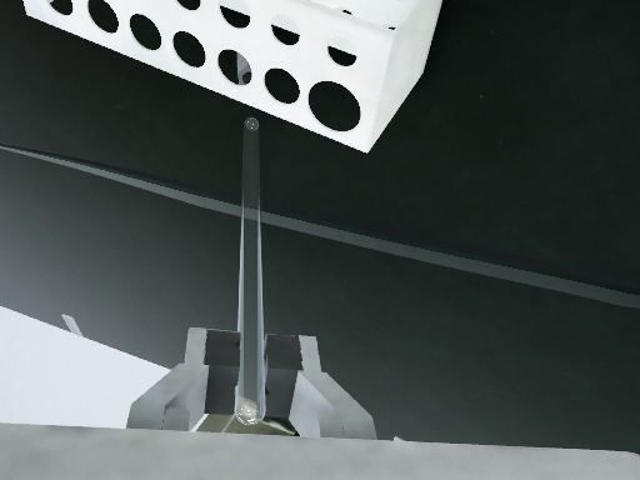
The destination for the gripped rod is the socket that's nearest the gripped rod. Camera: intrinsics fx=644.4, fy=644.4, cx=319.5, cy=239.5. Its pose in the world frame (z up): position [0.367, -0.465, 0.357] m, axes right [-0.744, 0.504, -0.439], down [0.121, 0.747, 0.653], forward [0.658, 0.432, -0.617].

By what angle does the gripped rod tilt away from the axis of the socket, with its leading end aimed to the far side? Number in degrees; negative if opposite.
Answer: -1
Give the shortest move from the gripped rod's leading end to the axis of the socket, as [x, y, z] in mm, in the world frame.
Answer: [-0.2, 0.4, -0.2]
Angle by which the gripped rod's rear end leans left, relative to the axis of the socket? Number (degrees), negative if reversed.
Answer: 1
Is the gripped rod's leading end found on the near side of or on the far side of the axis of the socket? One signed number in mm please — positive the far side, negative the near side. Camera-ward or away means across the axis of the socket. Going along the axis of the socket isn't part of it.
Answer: -0.2
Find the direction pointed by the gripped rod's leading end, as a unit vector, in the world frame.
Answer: [0.55, -0.08, -0.83]
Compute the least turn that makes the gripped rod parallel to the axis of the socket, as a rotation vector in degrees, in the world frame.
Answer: [0, -2, 0]
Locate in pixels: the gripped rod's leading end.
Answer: x=251, y=122
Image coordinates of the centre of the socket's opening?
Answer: x=249, y=78
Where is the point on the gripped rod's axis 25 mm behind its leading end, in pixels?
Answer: x=251, y=142
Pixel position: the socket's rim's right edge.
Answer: x=256, y=78
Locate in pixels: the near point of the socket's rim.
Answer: x=248, y=71
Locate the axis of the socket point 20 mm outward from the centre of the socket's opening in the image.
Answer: x=249, y=88
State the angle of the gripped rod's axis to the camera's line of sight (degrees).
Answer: 22
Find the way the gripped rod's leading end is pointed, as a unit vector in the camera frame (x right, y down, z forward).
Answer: [-0.09, -0.53, 0.84]
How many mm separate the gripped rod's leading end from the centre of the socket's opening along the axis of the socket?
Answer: Hard to tell from this far: roughly 53 to 96 mm. A closer look would help.
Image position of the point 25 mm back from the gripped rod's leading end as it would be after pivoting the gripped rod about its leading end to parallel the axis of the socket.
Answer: x=252, y=141
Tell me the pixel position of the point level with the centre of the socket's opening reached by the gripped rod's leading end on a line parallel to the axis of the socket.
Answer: x=248, y=78
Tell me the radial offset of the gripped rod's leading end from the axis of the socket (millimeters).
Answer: 0.5
